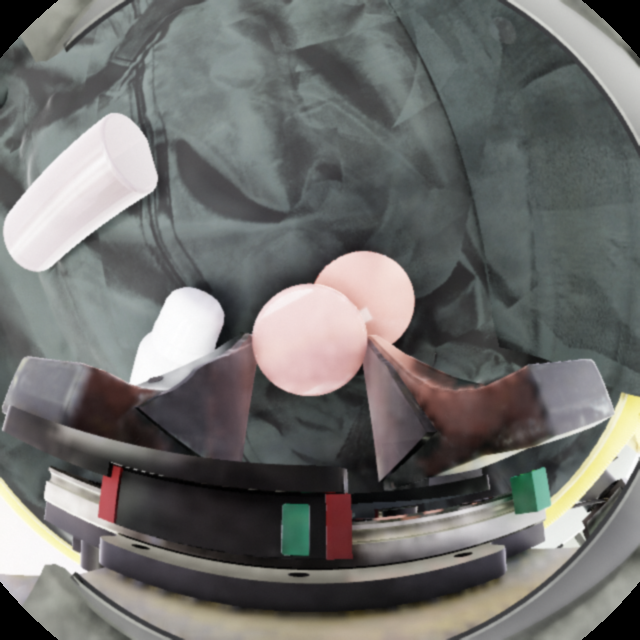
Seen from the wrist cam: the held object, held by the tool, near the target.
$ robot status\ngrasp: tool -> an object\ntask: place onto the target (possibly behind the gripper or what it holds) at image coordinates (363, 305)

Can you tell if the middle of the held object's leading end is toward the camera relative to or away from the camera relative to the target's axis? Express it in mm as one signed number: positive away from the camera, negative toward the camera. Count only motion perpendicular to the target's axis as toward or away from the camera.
7.3
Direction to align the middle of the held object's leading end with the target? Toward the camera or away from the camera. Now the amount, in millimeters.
Toward, 7.3 mm
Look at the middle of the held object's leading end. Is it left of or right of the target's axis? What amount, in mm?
Left, 31.5 mm
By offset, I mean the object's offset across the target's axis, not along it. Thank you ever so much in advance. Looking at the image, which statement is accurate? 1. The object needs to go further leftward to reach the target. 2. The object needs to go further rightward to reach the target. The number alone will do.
2
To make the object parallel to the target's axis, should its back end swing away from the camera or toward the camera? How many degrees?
Away, 6.1 degrees
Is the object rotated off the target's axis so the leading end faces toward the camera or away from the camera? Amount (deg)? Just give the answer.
Away, 6.1 degrees
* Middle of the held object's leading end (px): (309, 339)
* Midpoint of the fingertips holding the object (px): (309, 331)
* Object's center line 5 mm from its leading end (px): (309, 342)
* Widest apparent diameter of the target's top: 107 px
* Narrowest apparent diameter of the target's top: 102 px
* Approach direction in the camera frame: [-0.03, -0.31, 0.95]
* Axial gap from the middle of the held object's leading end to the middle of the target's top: 7.9 mm
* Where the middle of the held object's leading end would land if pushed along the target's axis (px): (309, 334)
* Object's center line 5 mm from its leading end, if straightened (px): (309, 343)
